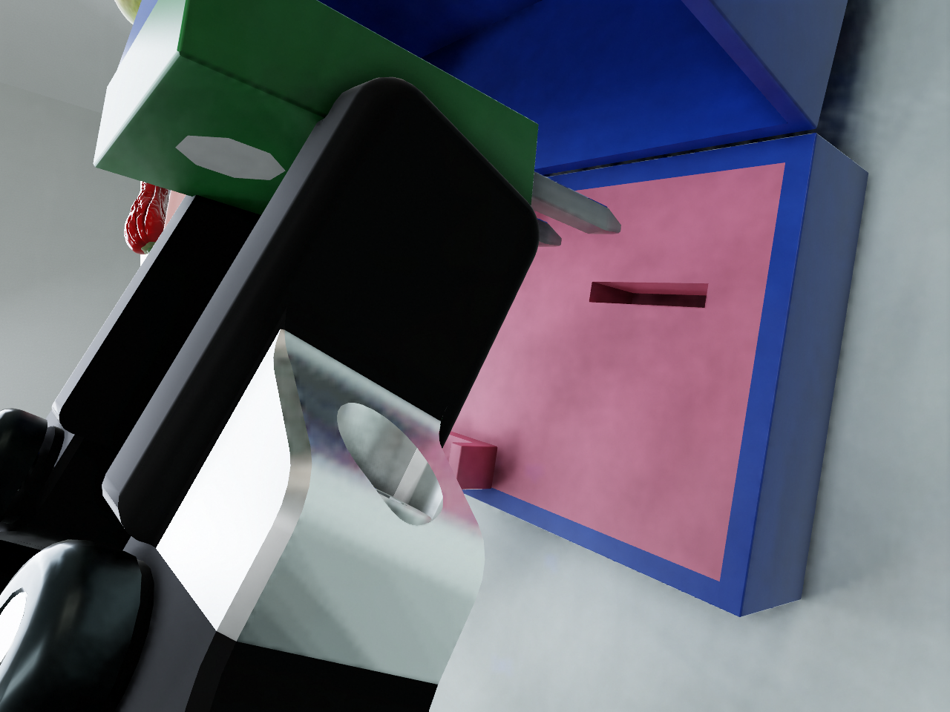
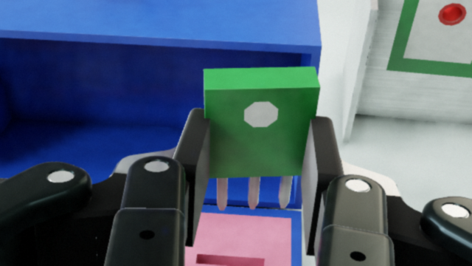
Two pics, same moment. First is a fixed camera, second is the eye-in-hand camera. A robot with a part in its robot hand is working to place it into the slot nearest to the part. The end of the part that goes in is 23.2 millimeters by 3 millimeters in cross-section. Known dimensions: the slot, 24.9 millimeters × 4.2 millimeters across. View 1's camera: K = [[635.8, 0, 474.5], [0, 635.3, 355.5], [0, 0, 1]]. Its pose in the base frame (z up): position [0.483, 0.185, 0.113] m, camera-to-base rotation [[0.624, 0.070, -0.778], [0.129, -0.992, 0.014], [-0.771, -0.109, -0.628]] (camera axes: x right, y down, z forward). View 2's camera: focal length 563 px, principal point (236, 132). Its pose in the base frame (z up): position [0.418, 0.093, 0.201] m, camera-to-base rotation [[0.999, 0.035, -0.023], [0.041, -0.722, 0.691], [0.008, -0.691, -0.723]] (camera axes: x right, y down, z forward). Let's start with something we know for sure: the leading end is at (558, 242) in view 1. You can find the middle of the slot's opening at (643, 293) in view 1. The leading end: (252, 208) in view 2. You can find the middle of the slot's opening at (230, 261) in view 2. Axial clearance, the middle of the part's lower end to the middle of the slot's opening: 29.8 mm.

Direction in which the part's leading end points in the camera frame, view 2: [-0.02, 0.72, 0.69]
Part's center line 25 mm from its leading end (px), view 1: (412, 183)

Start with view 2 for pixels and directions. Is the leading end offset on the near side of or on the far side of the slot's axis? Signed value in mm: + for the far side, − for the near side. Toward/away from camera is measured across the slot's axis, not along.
2

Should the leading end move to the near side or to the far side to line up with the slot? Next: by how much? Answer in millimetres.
Near side, 2 mm
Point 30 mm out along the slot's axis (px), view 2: (230, 212)
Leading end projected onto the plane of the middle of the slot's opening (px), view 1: (680, 281)

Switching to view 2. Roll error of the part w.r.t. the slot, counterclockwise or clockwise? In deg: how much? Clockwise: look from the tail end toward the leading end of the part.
Counterclockwise, 8°
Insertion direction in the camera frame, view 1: [0.77, 0.11, 0.63]
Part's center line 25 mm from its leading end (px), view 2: (256, 155)

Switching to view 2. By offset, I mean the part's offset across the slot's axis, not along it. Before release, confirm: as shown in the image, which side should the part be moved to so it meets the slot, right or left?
Left

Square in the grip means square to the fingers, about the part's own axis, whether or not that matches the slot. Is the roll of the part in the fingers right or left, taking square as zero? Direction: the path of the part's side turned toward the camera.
Right

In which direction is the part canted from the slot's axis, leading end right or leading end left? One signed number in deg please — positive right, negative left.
-1
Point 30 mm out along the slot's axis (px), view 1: (521, 259)

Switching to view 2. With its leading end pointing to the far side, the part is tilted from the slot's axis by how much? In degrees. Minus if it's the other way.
-3
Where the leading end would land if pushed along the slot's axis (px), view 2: (250, 256)

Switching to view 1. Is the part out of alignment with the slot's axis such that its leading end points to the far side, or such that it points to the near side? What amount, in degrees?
0°
